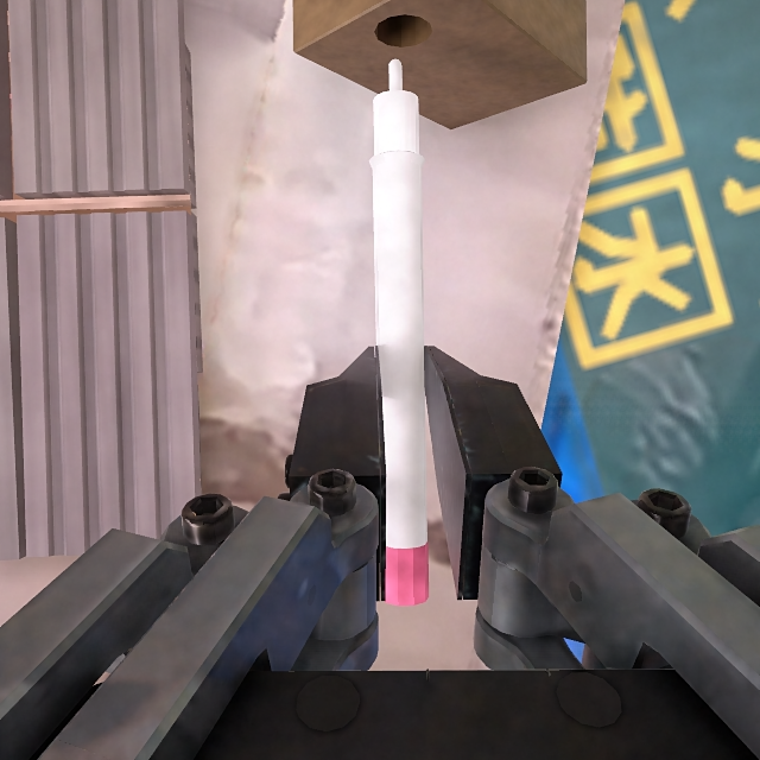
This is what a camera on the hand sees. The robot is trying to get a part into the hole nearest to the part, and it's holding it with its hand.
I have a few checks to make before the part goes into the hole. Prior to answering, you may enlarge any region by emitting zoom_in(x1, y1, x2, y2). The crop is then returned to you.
zoom_in(190, 0, 560, 370)
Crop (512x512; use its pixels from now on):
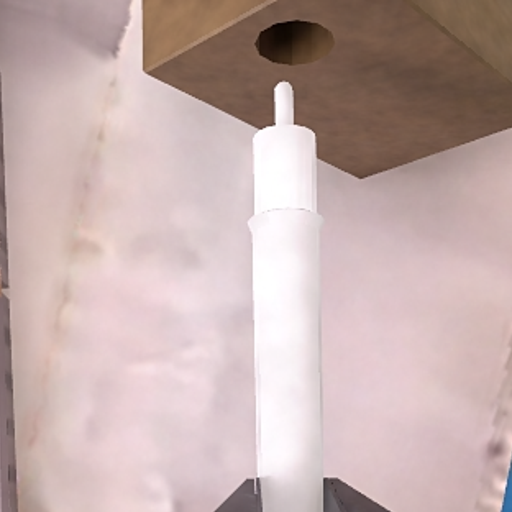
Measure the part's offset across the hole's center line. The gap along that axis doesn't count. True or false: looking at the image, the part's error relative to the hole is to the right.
False
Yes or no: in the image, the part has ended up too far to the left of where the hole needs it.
Yes
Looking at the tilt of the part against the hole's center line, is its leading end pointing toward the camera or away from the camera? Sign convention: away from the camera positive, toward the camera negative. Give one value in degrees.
-2
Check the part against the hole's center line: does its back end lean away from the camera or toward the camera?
away
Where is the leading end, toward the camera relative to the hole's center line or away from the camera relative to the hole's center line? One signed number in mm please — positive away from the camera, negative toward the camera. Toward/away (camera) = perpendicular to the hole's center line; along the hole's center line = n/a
-3.2
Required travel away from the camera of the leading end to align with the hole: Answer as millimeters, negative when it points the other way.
3.2
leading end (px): (283, 82)
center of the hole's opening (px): (294, 43)
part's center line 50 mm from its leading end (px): (289, 411)
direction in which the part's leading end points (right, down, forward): [-0.02, -1.00, -0.02]
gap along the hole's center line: 7.7 mm
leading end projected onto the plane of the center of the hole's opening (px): (282, 32)
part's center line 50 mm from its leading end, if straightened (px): (287, 409)
